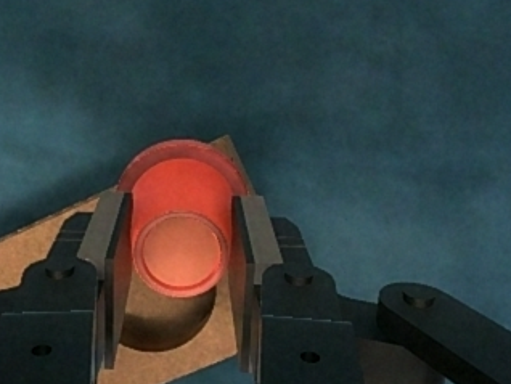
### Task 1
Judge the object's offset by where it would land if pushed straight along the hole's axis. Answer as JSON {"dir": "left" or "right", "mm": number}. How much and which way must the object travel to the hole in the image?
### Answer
{"dir": "left", "mm": 9.8}

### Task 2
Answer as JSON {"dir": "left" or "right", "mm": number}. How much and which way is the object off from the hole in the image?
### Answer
{"dir": "right", "mm": 9.8}

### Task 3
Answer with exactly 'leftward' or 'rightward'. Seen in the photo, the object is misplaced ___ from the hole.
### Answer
rightward

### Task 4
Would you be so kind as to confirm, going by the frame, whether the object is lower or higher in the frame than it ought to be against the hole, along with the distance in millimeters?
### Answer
Higher, 23.8 mm

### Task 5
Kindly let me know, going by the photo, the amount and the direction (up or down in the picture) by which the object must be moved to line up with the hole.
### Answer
Down, 23.8 mm

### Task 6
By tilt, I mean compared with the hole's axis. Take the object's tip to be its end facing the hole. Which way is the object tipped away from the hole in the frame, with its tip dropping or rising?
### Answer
rising

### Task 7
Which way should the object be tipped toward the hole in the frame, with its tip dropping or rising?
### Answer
dropping

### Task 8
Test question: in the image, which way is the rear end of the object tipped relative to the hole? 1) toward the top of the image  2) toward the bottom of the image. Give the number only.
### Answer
2

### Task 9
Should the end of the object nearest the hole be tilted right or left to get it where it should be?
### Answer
right

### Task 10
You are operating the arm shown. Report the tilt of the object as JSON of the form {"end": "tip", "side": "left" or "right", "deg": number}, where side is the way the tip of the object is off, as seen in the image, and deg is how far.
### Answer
{"end": "tip", "side": "left", "deg": 8}

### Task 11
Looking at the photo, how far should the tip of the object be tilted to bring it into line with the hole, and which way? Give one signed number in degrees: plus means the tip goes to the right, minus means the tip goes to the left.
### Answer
8°
